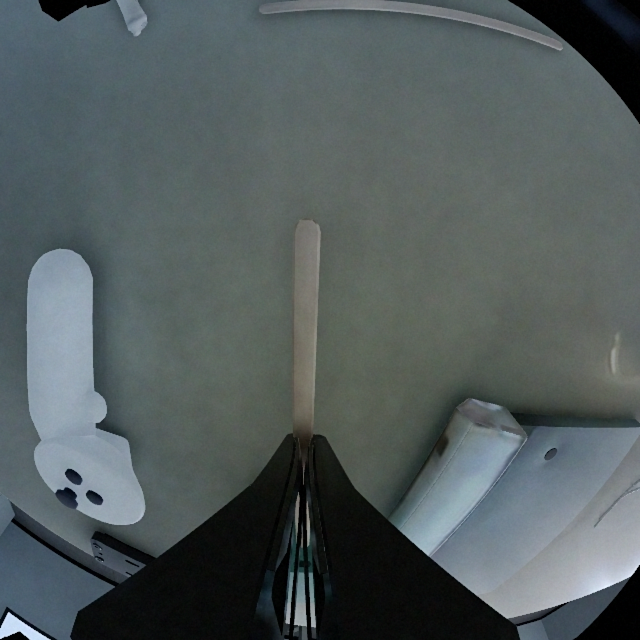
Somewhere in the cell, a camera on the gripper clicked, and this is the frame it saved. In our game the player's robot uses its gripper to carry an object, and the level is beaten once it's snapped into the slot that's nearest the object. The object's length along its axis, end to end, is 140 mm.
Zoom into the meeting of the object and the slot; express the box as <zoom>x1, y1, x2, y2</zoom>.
<zoom>250, 500, 350, 600</zoom>
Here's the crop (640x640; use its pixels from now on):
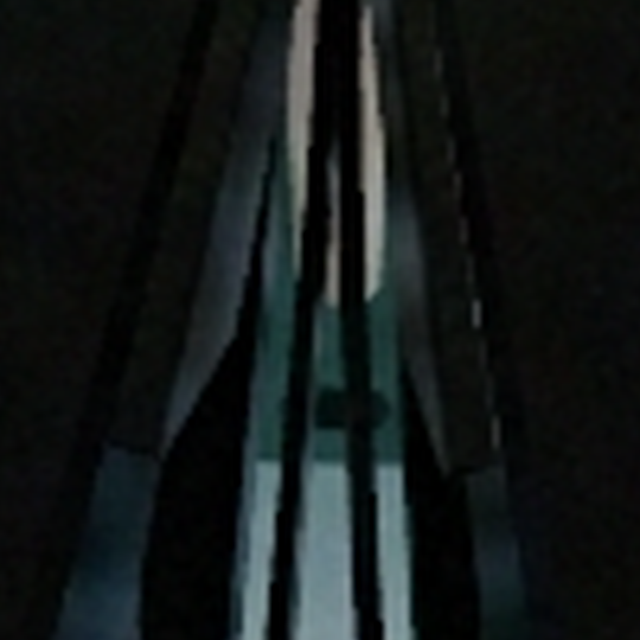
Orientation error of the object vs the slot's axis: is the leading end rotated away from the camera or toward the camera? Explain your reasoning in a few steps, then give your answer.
Leading end at (337, 299)
10 mm back along its center line: (337, 242)
If it were straight, that would be at (338, 234)
The difference has a component of 8.3 px toward the camera
At about 11.45 px/mm, that's 8.3 / 11.45 = 0.7 mm
Its rear end leans asin(0.7 / 10) = 4° that way, so its leading end points away from the camera
Answer: away
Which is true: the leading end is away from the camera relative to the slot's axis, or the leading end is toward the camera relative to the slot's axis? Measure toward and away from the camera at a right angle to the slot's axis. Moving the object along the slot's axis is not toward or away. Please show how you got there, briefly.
Leading end at (337, 299), slot at (334, 408)
Gap along the axis ≈ 9.1 mm
Pushed straight in, it lands at (337, 352)
Its miss has a component of 56.0 px away from the camera
Scale that way ≈ 10.8 px/mm
Offset = 56.0 / 10.8 = 5.2 mm
Answer: away
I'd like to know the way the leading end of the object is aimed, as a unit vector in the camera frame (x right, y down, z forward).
[-0.04, 0.91, 0.41]
